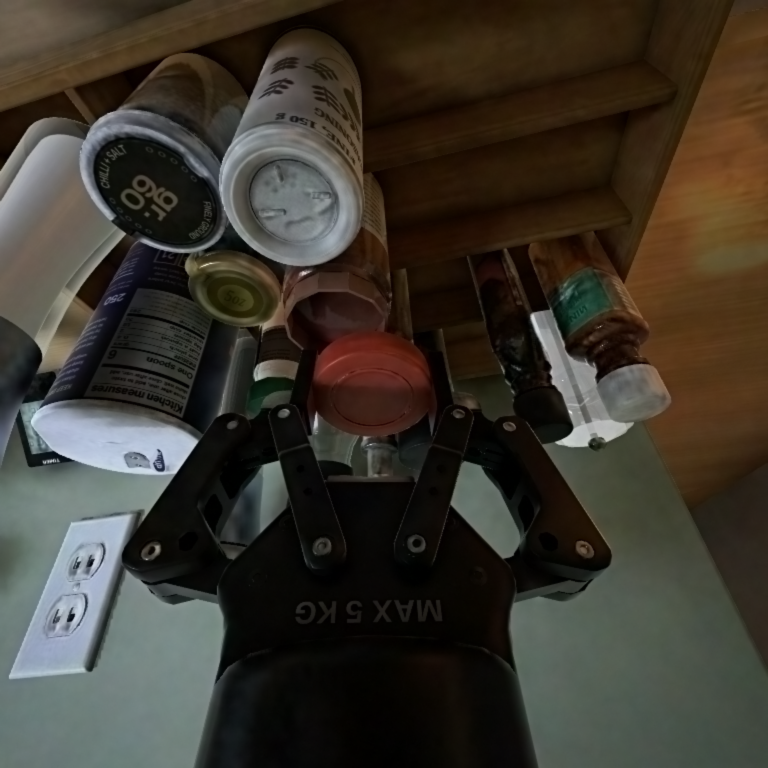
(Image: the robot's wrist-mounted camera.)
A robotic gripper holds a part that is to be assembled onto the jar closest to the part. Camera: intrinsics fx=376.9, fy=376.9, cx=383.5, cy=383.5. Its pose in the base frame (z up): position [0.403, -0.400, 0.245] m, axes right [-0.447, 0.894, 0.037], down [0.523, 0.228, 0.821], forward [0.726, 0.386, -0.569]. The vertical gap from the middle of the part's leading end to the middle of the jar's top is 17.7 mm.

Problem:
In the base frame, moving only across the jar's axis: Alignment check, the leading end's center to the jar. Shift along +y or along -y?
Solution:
-y
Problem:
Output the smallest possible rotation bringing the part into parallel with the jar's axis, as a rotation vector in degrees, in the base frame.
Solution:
[-6, 11, 0]
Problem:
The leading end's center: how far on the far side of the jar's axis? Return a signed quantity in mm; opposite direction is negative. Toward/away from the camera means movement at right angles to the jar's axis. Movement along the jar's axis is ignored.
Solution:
15
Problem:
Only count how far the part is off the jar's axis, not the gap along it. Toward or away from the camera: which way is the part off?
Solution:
Away from the camera
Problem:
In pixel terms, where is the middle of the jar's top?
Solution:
x=336, y=328
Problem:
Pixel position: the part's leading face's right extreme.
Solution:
x=428, y=379
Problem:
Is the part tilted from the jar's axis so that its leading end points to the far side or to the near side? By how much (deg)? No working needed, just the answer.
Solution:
Far side, 11.8°
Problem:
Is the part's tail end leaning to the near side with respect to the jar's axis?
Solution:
Yes
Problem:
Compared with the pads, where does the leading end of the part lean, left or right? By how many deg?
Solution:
Left, 1.0°
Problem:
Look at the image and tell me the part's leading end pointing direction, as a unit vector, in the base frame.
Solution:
[0.18, 0.10, -0.98]
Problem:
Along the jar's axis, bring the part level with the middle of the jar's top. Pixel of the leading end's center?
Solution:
x=371, y=349
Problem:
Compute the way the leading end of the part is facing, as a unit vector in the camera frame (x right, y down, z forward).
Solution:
[-0.03, -0.69, 0.73]
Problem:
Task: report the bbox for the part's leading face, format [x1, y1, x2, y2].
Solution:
[313, 330, 429, 415]
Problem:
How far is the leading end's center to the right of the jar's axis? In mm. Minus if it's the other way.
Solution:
17
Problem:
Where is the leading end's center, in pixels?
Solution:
x=371, y=377
